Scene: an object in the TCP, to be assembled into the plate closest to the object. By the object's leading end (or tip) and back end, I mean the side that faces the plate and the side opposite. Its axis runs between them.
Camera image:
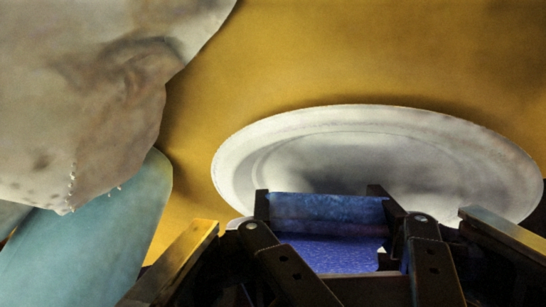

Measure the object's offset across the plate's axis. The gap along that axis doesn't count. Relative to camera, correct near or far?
Near
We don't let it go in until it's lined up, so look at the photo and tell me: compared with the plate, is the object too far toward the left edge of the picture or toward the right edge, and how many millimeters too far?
Toward the left edge, 17.3 mm
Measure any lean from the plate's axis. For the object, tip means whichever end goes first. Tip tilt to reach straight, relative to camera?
3.4° away from the camera.
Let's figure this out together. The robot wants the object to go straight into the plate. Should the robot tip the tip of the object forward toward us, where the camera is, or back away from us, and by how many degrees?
Back away from us, 3.4 degrees.
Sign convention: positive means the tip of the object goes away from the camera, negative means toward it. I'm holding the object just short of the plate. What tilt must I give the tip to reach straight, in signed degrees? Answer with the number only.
3.4
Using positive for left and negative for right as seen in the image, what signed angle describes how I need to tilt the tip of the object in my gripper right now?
-5.6°
